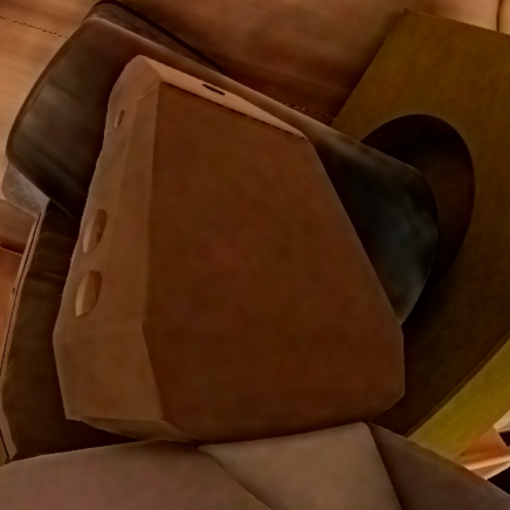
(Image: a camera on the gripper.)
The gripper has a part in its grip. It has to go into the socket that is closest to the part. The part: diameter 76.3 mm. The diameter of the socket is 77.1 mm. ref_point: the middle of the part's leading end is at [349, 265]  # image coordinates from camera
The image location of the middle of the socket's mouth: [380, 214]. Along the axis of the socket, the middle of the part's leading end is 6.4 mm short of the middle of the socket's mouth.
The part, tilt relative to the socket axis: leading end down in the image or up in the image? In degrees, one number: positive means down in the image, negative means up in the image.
3
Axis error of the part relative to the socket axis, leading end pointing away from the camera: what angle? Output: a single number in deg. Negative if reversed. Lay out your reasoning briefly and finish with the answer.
If it were straight, the part would be seen about 50° from end-on
It's seen about 57° from end-on
Its rear end leans 57 - 50 = 7° away from the camera, so its leading end points toward the camera
Answer: -7
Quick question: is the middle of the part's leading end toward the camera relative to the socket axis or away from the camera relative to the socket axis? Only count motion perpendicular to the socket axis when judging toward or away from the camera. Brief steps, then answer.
Leading end at [349, 265], socket at [380, 214]
Gap along the axis ≈ 6.4 mm
Pushed straight in, it lands at [362, 271]
Its miss has a component of 9.4 px toward the camera
Scale that way ≈ 1.93 px/mm
Offset = 9.4 / 1.93 = 4.9 mm
Answer: Toward
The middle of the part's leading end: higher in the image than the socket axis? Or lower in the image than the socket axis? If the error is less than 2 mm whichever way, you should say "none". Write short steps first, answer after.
Leading end at [349, 265], socket at [380, 214]
Gap along the axis ≈ 6.4 mm
Pushed straight in, it lands at [362, 271]
Its miss has a component of 59.6 px down in the image
Scale that way ≈ 3.02 px/mm
Offset = 59.6 / 3.02 = 19.7 mm
Answer: Lower
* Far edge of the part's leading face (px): [303, 239]
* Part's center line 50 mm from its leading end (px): [218, 195]
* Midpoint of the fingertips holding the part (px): [120, 140]
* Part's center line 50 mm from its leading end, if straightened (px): [219, 208]
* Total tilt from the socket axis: 8°
